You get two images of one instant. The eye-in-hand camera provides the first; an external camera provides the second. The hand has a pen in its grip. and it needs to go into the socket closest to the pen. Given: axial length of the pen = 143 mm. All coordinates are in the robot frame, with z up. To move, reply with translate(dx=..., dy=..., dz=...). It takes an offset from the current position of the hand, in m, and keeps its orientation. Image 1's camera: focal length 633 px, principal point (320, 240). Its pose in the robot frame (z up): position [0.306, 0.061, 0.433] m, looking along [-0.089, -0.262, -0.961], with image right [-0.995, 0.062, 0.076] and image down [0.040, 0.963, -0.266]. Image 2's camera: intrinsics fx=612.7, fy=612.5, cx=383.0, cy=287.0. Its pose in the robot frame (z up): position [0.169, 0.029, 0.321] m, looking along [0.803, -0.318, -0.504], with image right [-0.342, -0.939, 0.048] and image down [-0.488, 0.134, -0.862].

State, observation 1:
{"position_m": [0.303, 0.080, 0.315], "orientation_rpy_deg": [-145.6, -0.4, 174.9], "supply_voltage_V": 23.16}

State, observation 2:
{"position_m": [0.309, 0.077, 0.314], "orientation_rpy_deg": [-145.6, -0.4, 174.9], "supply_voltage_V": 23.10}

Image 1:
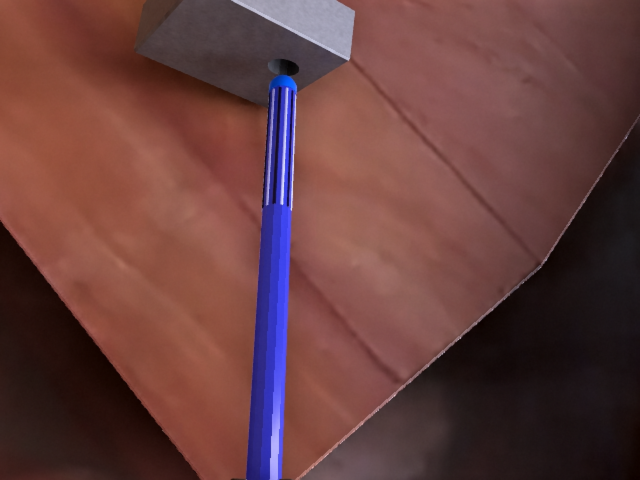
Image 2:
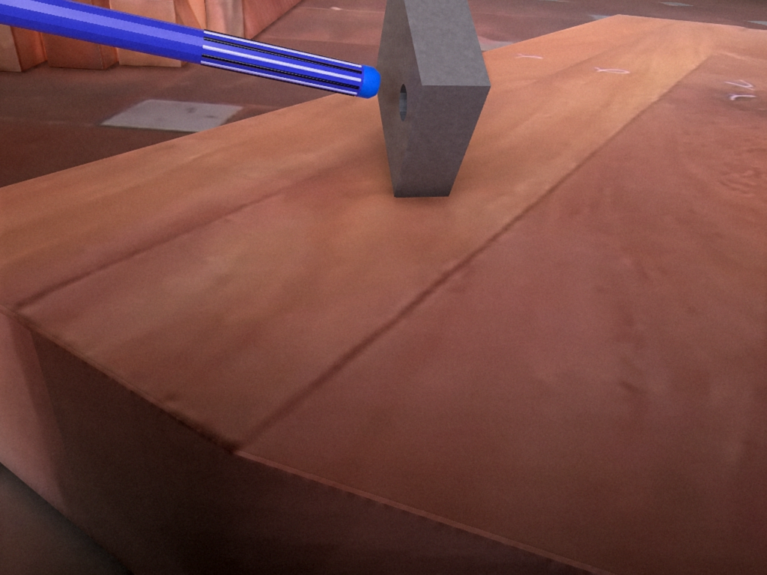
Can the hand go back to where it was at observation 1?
translate(dx=-0.006, dy=0.003, dz=0.001)
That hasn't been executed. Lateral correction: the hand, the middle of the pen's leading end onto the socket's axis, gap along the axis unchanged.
translate(dx=0.001, dy=0.000, dz=-0.004)
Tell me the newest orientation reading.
[-145.6, -0.4, 174.9]
